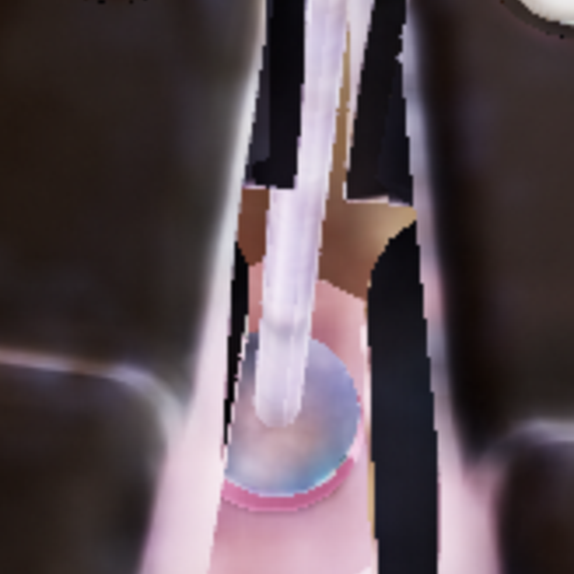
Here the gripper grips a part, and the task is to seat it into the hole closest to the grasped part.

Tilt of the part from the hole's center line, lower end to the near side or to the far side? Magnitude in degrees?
Far side, 5.2°
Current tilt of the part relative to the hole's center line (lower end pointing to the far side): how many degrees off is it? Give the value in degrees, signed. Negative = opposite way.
5.2
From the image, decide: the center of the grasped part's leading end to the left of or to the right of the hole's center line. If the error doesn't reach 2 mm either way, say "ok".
ok
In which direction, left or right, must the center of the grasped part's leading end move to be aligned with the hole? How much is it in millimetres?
Left, 0.3 mm
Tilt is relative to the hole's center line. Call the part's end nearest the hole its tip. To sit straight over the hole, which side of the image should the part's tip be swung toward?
Right
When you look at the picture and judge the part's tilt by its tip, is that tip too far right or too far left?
The tip is too far left.
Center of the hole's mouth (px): (274, 421)
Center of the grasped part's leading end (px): (276, 413)
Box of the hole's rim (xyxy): [184, 340, 363, 511]
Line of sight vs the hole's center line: 28.7°
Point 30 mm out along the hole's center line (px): (271, 269)
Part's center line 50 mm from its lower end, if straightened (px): (272, 130)
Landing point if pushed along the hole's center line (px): (276, 422)
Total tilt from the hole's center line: 5.9°
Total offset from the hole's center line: 0.3 mm
